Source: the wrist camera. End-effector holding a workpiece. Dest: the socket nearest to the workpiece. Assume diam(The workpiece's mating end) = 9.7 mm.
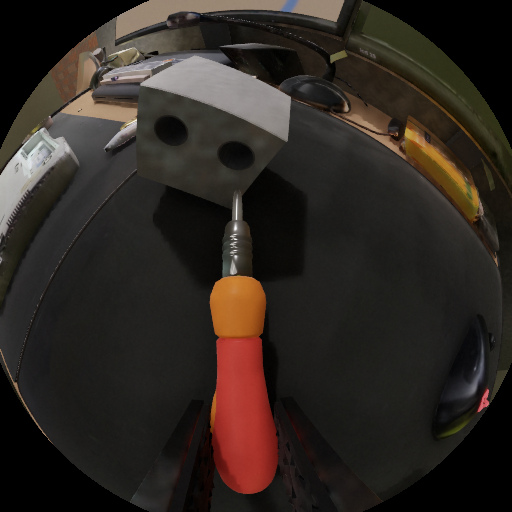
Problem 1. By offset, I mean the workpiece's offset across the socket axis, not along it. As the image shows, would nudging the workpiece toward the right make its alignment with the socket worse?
Yes
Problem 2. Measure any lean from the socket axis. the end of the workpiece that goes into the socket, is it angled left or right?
left
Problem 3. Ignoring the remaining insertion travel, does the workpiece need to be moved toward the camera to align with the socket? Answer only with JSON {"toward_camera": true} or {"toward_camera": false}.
{"toward_camera": true}
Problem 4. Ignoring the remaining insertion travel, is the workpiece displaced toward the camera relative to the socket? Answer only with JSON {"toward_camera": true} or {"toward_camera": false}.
{"toward_camera": false}
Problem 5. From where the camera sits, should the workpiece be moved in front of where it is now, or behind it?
in front
